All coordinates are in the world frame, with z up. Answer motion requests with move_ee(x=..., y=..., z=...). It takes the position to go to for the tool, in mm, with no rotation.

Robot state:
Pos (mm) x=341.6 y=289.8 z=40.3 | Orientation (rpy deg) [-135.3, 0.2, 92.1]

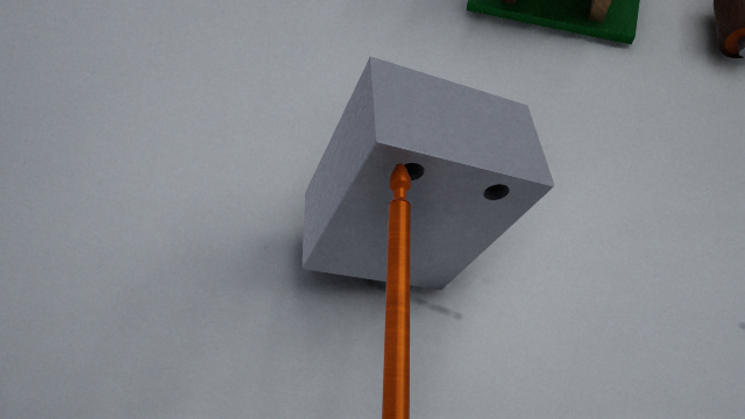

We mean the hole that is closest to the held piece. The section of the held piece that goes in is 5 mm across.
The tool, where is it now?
x=341.6 y=289.8 z=40.3
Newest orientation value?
[-135.3, 0.2, 92.1]
